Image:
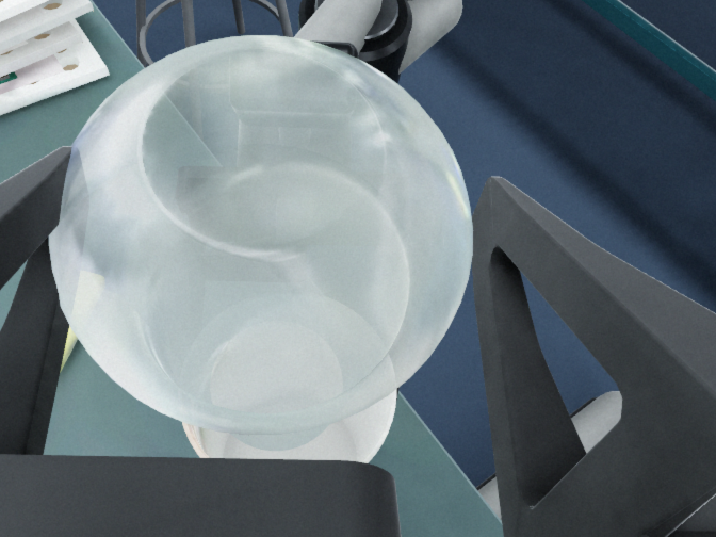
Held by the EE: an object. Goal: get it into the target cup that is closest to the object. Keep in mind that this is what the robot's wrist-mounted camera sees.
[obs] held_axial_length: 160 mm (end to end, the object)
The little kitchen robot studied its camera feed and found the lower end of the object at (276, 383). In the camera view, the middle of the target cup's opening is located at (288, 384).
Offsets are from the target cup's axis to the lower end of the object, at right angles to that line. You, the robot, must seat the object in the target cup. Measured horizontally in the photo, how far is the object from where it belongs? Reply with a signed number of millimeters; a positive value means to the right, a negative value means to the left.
-4.4 mm

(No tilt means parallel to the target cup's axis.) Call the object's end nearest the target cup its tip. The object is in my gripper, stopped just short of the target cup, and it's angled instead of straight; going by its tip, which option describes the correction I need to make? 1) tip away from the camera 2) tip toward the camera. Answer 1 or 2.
2

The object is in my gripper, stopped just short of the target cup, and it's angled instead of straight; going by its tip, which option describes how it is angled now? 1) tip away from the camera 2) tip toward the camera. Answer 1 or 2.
1
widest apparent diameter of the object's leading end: 134 px
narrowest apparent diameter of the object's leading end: 130 px
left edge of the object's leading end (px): (209, 386)
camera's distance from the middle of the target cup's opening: 25.8 cm
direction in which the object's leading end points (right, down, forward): [-0.05, 0.38, 0.92]
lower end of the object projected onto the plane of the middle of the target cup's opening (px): (277, 388)
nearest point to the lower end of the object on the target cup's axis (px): (288, 379)
